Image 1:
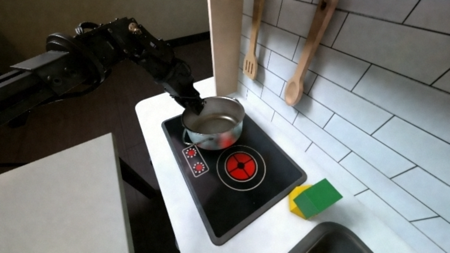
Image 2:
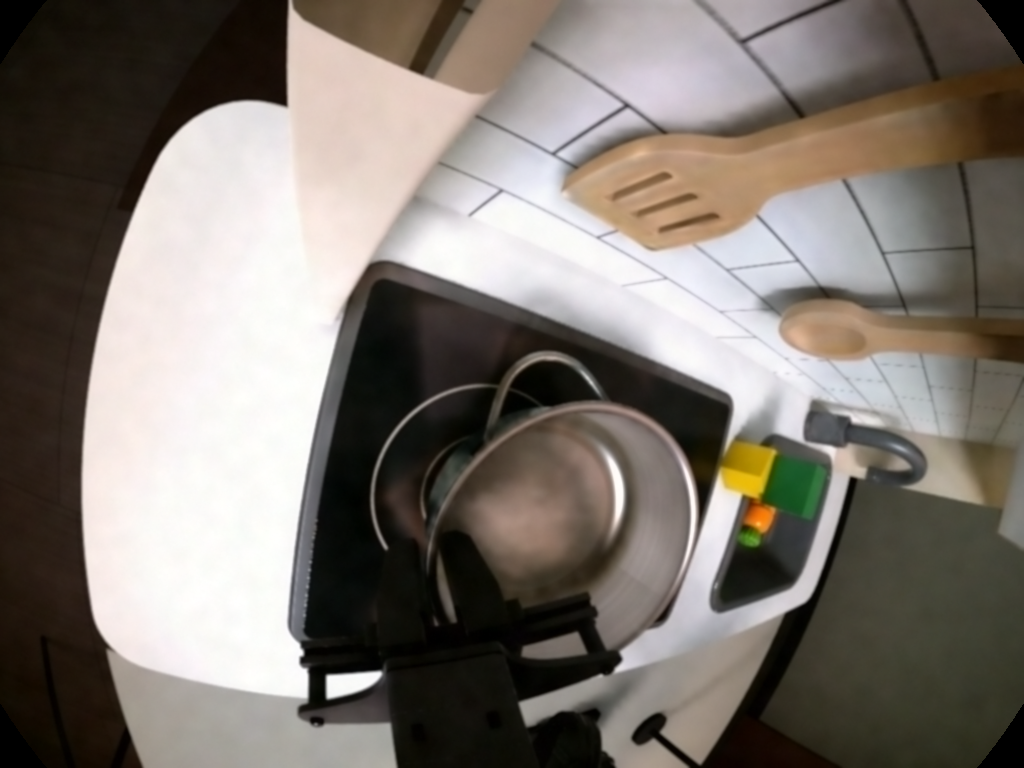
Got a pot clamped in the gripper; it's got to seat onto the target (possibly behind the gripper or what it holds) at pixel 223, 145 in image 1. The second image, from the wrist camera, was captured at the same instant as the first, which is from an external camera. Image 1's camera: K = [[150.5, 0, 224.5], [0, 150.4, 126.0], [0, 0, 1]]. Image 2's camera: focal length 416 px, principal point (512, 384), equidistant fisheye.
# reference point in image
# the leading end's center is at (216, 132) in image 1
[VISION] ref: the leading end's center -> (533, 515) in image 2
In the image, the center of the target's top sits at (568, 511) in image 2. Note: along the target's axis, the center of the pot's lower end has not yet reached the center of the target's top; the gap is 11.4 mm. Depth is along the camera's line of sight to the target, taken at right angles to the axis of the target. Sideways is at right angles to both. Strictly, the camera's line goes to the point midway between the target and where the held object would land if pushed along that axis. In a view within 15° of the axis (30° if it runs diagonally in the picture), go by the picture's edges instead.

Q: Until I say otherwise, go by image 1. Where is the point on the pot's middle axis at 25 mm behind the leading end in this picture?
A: (214, 123)
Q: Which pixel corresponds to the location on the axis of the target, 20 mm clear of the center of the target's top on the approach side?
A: (223, 139)
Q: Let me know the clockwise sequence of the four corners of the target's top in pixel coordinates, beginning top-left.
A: (163, 122), (227, 97), (304, 175), (217, 240)
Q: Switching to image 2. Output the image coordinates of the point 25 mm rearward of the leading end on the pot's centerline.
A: (554, 533)
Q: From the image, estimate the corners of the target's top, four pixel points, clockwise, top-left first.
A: (375, 273), (731, 405), (664, 621), (301, 639)
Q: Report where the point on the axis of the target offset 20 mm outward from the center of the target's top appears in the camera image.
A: (590, 523)
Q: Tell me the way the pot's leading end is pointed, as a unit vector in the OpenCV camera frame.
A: [-0.33, -0.03, 0.95]
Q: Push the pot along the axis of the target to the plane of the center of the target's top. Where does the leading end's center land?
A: (522, 508)
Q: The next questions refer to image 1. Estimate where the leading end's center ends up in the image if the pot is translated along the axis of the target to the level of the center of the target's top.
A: (216, 135)
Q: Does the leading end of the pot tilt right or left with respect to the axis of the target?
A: Right
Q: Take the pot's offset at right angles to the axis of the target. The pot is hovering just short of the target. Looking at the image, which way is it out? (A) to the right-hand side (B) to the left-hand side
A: B
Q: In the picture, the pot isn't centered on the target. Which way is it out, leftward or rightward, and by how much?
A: Leftward, 14 mm
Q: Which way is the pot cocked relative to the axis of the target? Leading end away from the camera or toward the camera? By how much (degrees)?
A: Toward, 7.8°
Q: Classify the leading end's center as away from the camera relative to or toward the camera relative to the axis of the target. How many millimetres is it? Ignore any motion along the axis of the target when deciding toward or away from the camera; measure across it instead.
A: Away, 26 mm
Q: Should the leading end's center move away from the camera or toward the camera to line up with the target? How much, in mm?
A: Toward, 26 mm
